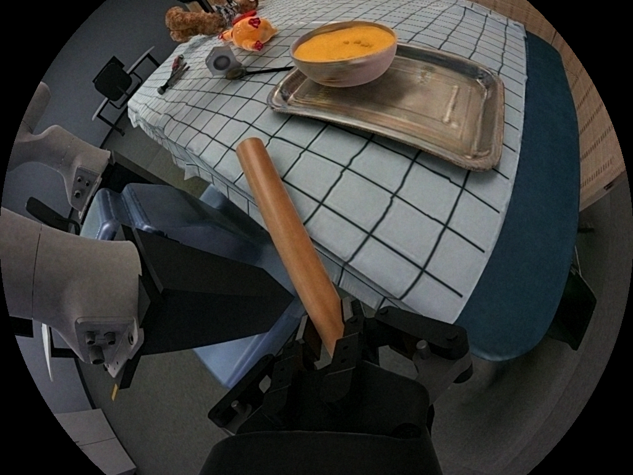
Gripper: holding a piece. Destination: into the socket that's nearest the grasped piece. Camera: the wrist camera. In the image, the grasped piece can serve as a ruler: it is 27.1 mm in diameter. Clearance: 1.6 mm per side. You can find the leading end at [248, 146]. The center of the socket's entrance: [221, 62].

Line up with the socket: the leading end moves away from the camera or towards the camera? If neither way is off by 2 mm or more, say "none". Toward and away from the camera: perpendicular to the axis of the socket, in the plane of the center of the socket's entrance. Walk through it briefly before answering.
Leading end at [248, 146], socket at [221, 62]
Gap along the axis ≈ 243.9 mm
Pushed straight in, it lands at [224, 67]
Its miss has a component of 4.9 px away from the camera
Scale that way ≈ 0.49 px/mm
Offset = 4.9 / 0.49 = 10.0 mm
Answer: towards

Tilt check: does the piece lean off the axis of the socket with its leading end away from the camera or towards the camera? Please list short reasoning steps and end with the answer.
Leading end at [248, 146]
50 mm back along its center line: [267, 189]
If it were straight, that would be at [262, 184]
The difference has a component of 7.4 px away from the camera
At about 0.74 px/mm, that's 7.4 / 0.74 = 10.0 mm
Its tail end leans asin(10.0 / 50) = 12° that way, so its leading end points towards the camera
Answer: towards

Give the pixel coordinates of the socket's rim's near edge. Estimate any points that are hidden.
[219, 55]

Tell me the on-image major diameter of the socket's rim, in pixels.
18 px

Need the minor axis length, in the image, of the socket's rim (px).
15 px
